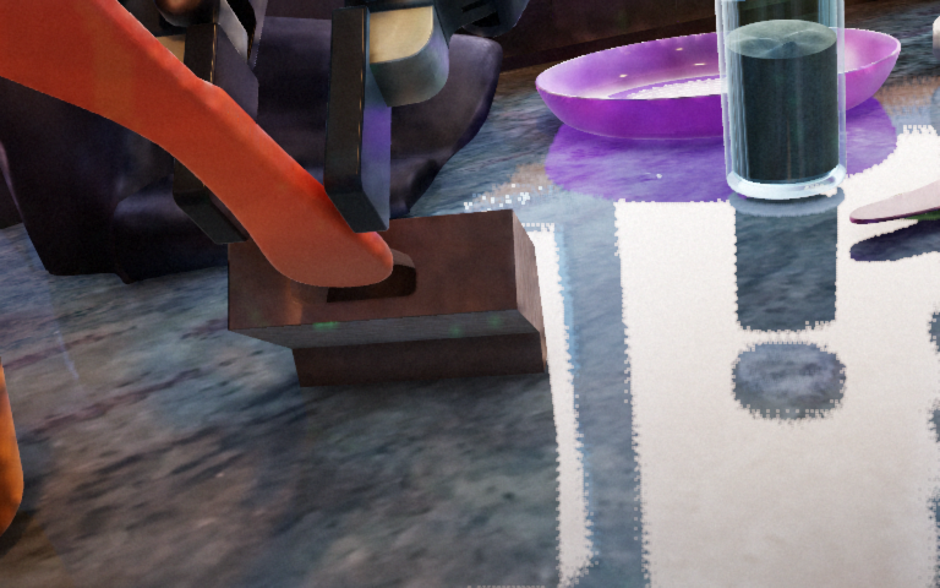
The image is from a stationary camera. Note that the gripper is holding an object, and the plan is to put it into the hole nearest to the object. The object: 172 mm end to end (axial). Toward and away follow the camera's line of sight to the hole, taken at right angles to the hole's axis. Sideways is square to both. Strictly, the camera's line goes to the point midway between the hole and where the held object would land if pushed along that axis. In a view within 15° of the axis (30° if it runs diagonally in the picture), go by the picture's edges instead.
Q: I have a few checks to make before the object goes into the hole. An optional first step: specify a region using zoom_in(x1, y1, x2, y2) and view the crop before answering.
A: zoom_in(100, 30, 470, 400)
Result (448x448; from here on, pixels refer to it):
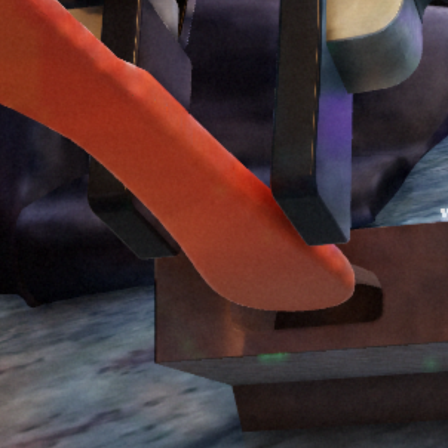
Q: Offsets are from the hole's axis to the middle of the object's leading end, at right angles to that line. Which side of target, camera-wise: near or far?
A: Near.
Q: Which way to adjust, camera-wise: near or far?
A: Far.
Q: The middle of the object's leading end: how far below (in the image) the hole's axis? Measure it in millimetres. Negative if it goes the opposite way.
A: -0.4
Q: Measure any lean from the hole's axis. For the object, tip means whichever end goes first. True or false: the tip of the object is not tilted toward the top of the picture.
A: True
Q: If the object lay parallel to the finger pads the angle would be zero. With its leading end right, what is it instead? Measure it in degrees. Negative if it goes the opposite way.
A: 1
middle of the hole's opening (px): [305, 292]
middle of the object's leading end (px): [308, 291]
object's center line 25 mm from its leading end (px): [264, 252]
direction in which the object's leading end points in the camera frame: [0.18, 0.24, 0.95]
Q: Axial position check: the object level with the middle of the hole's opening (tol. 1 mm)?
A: yes
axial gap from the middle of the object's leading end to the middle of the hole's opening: 1.0 mm
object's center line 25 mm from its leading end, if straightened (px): [262, 263]
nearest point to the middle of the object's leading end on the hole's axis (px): [304, 291]
